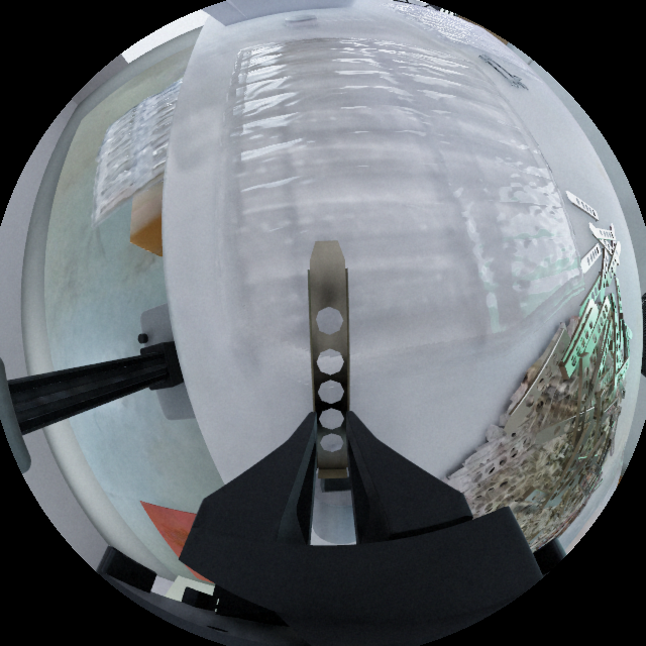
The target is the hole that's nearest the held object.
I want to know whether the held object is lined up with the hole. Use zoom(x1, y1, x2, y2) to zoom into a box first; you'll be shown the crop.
zoom(260, 340, 430, 510)
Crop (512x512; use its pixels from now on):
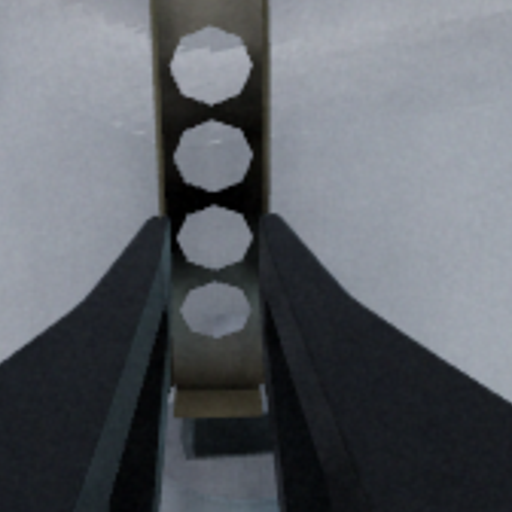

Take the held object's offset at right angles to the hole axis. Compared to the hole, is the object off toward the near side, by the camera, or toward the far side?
Toward the far side, 3 mm.

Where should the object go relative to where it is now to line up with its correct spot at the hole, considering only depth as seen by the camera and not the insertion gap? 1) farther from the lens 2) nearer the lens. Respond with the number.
2

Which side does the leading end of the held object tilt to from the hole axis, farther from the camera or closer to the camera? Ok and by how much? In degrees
Farther, 7°

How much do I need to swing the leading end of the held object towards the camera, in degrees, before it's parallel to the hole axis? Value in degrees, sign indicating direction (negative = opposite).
7

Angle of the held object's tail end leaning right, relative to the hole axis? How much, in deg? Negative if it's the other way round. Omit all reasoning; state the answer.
1

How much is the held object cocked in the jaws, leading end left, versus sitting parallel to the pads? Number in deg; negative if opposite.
0
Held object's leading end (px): (218, 402)
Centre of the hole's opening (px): (246, 434)
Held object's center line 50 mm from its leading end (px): (213, 165)
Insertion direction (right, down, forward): [0.04, 1.00, 0.01]
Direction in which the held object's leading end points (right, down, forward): [0.03, 0.99, 0.13]
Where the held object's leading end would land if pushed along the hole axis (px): (218, 425)
